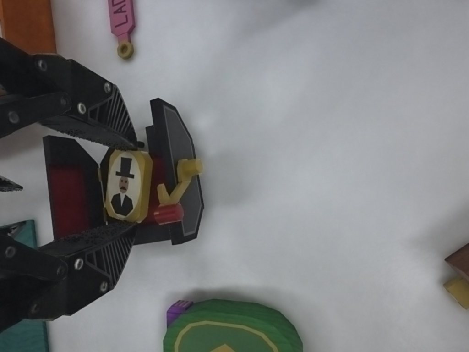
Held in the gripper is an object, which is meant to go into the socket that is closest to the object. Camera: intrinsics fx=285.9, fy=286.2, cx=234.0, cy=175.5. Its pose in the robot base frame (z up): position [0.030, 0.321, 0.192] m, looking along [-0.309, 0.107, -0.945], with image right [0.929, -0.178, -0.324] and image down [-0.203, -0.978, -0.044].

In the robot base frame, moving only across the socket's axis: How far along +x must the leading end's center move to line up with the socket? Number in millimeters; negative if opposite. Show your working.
Move down in the image ≈ 3.9 mm, along [-0.20, -0.98, 0.00]
Move farther from the camera ≈ -2.5 mm, along [-0.98, 0.20, 0.00]
x: 3.9 × -0.2 + -2.5 × -0.98 = 1.7 mm
=> 1.7

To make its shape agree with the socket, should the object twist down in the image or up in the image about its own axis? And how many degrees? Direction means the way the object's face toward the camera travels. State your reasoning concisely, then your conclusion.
Across its leading end, its midline runs from [128, 218] to [135, 150]
Matched to the socket, that would run from [136, 219] to [128, 151]
So it's rolled about 19° down in the image
=> up, 19 deg

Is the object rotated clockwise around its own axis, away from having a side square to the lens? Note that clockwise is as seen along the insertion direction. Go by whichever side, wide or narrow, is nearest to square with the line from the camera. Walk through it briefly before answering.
Across its leading end, its midline runs from [128, 218] to [135, 150]
Square to the camera, that would run from [131, 219] to [133, 150]
So it's rolled about 7° clockwise
=> yes

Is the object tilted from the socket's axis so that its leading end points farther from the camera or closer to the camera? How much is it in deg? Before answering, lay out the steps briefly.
If it were straight, the object would be seen about 39° from end-on
It's seen about 53° from end-on
Its tail end leans 53 - 39 = 14° farther from the camera, so its leading end points closer to the camera
=> closer, 14 deg

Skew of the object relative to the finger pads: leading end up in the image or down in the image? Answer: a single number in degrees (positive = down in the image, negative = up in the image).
0

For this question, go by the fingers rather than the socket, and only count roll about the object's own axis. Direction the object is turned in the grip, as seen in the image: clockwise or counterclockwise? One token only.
clockwise

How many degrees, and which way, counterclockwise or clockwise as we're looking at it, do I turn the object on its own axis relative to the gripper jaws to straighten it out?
8 degrees counterclockwise

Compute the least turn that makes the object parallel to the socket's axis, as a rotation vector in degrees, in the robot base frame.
[2, 14, 0]

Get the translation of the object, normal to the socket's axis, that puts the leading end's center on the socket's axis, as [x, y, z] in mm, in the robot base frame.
[1.7, -4.3, 0.0]

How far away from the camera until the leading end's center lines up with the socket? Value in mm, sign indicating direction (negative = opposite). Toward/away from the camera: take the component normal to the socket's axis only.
-2.5

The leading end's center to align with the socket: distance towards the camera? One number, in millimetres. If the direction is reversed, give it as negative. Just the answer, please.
2.5

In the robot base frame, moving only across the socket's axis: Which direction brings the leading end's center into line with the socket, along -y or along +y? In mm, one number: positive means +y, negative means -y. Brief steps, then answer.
Move down in the image ≈ 3.9 mm, along [-0.20, -0.98, 0.00]
Move farther from the camera ≈ -2.5 mm, along [-0.98, 0.20, 0.00]
y: 3.9 × -0.98 + -2.5 × 0.2 = -4.3 mm
=> -4.3

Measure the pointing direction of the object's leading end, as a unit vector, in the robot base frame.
[0.24, -0.04, -0.97]

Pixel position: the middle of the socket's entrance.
[144, 190]

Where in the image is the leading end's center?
[132, 185]

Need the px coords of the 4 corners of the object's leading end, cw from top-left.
[119, 148], [154, 152], [146, 224], [112, 213]

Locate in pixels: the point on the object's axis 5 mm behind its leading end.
[126, 184]

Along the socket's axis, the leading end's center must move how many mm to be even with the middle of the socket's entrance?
10.6 mm

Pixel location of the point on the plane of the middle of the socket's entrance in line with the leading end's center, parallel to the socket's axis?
[141, 185]
